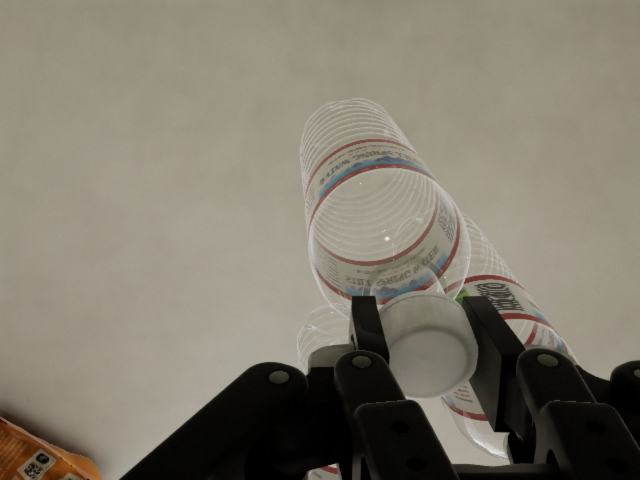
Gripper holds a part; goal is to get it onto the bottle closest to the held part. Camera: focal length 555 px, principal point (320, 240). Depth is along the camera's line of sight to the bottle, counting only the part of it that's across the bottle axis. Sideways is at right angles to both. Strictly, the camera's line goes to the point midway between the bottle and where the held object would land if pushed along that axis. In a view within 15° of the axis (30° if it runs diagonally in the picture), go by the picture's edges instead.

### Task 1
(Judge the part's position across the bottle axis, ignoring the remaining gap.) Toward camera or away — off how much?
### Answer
6.3 mm toward the camera.
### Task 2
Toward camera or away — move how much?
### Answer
6.3 mm away from the camera.
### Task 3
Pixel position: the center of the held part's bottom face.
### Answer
(418, 331)
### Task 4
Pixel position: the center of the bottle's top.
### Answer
(405, 295)
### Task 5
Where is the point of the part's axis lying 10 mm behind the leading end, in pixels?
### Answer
(425, 352)
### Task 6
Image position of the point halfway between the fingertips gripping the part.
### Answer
(416, 324)
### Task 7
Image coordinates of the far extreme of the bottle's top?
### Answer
(417, 327)
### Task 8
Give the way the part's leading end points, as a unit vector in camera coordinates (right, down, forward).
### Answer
[-0.01, -0.44, 0.90]
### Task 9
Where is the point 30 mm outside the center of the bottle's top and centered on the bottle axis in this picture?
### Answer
(425, 349)
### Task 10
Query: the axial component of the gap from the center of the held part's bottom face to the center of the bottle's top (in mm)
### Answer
29.0 mm
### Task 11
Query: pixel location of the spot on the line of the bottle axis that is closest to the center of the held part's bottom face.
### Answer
(425, 347)
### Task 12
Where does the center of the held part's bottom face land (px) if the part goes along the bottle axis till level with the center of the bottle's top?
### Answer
(399, 280)
